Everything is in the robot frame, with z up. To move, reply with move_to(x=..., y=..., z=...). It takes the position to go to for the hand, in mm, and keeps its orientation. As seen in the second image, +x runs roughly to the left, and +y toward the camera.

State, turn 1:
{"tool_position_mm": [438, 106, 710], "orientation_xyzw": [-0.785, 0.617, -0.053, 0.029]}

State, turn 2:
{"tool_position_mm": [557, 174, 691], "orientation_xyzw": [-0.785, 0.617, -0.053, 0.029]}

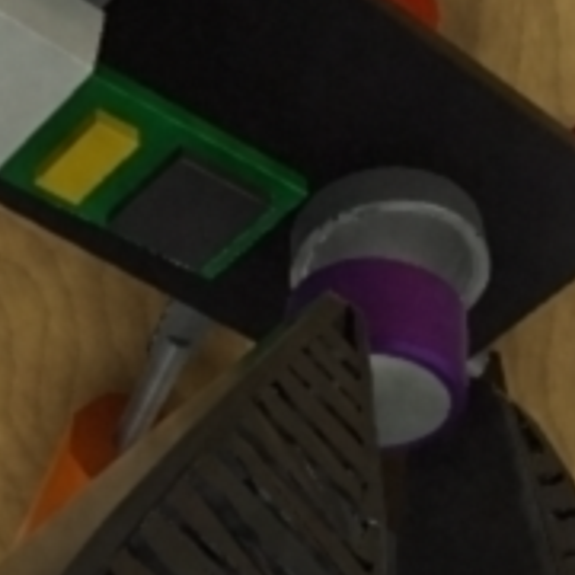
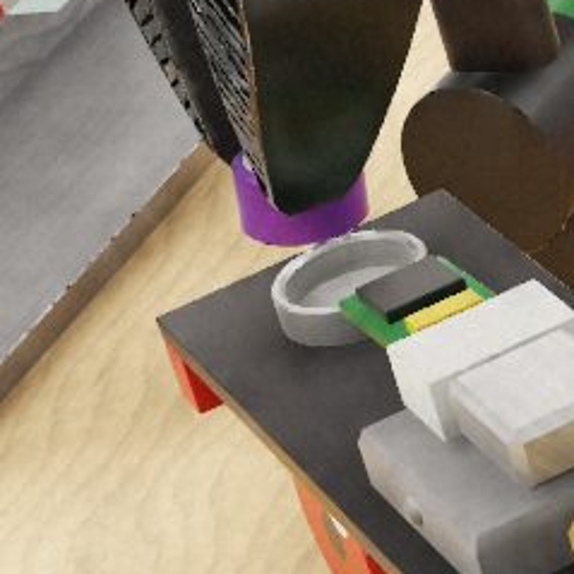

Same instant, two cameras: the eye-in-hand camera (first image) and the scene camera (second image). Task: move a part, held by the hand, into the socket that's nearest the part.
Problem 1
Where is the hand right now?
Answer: [557, 174, 691]

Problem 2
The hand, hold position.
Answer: move_to(x=557, y=174, z=691)

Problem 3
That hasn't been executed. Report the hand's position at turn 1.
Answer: [438, 106, 710]

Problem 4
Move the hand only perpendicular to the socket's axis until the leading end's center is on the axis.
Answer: move_to(x=553, y=163, z=691)
